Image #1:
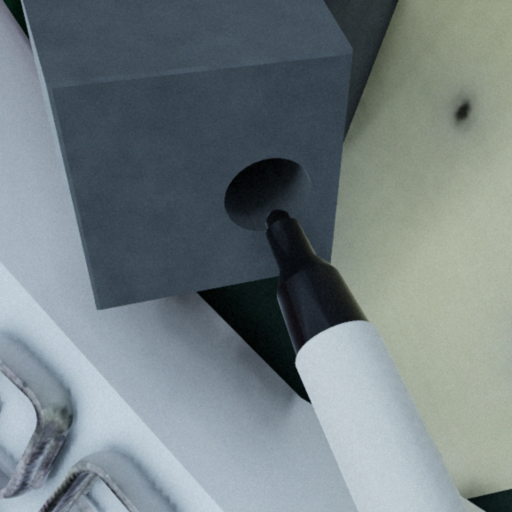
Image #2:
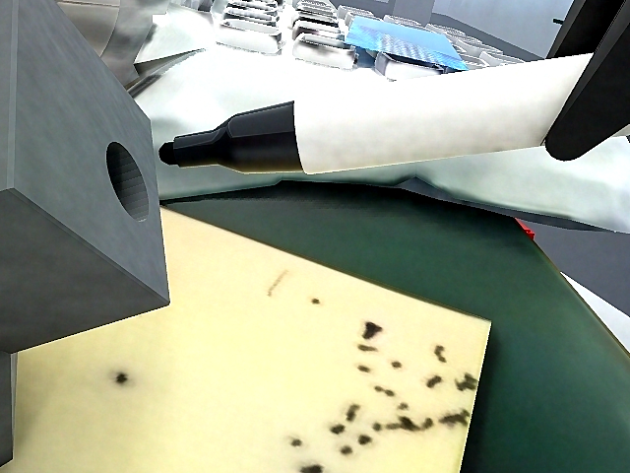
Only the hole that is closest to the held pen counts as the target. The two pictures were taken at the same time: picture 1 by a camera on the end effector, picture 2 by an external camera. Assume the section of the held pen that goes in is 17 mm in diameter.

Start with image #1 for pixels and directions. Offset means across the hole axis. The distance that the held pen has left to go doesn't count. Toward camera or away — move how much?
3.6 mm away from the camera.

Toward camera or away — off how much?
3.6 mm toward the camera.

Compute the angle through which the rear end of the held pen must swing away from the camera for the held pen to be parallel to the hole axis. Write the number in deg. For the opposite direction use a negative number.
-11

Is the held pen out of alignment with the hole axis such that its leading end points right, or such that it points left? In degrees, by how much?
0°
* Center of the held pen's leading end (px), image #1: (274, 212)
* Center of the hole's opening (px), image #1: (268, 195)
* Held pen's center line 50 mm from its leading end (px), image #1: (372, 425)
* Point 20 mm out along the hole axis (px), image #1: (298, 262)
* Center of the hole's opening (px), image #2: (128, 181)
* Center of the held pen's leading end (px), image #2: (159, 154)
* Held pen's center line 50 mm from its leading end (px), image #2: (381, 125)
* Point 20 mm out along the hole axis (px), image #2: (210, 154)
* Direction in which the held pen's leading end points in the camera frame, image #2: [-0.99, 0.11, 0.13]
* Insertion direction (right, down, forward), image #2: [-0.95, 0.30, 0.11]
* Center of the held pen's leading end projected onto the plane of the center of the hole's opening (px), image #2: (124, 166)
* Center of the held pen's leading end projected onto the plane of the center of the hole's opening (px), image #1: (261, 184)

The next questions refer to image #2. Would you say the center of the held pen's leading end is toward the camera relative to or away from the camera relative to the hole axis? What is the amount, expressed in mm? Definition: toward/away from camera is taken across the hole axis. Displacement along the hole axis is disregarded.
Away, 1.0 mm

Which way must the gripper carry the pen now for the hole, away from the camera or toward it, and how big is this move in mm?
Toward the camera, 1.0 mm.

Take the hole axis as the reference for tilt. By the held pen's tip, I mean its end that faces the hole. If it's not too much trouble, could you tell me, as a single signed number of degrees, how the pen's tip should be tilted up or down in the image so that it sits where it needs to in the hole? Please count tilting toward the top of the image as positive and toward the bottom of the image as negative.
-10°

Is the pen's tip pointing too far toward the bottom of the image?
No

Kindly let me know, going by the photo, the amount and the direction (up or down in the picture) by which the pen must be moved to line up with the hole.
Down, 3.5 mm
